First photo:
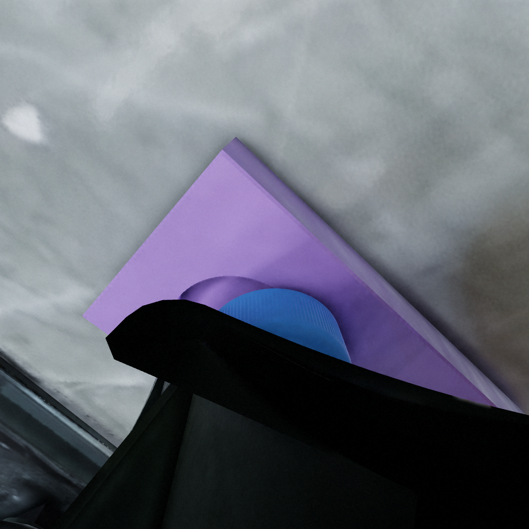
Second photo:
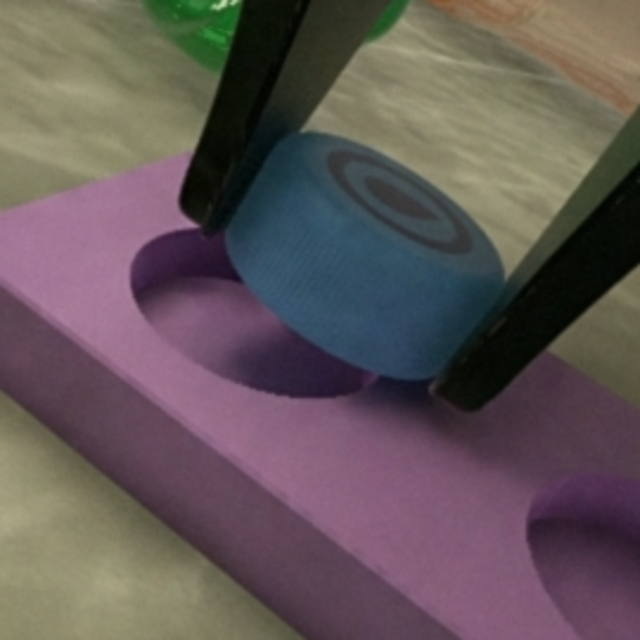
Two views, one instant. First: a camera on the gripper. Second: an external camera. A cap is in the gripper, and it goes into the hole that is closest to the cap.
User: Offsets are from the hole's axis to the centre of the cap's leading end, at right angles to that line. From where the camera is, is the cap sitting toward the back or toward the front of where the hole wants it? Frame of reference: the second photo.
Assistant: back

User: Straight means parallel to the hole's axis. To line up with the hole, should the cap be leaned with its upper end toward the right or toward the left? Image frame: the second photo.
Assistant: Its upper end should be leaned toward the left.

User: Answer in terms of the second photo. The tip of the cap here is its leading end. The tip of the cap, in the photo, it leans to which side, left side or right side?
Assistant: left

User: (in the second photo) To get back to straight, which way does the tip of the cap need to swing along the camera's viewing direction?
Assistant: Away from the camera

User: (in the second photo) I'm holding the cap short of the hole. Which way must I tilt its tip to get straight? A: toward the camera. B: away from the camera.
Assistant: B

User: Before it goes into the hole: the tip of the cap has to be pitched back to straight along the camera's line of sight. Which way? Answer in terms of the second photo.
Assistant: Away from the lens

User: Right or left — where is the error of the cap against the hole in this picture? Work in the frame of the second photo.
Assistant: Right

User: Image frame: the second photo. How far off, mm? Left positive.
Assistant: -8.3 mm
